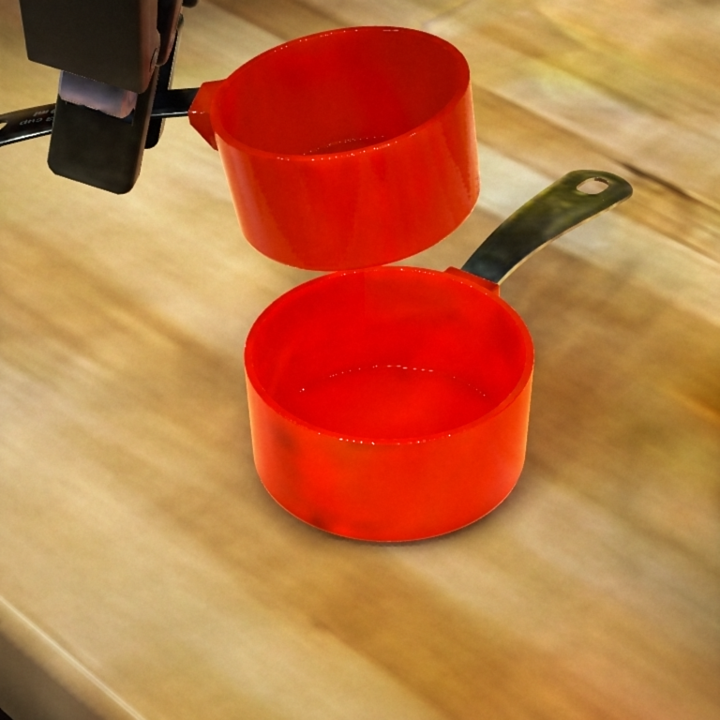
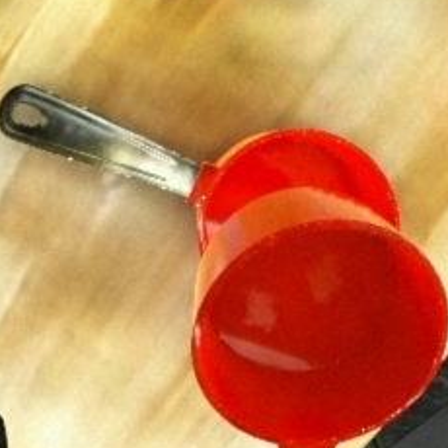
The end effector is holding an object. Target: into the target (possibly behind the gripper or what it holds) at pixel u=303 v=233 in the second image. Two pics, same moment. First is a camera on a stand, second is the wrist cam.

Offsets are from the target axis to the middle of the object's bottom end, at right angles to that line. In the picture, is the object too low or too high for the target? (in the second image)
It's too low in the picture.

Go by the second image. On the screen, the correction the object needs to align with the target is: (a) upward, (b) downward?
(a) upward

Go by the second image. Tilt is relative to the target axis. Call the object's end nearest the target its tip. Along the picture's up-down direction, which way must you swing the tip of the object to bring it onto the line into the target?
Downward

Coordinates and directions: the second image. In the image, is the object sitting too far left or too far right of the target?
Left
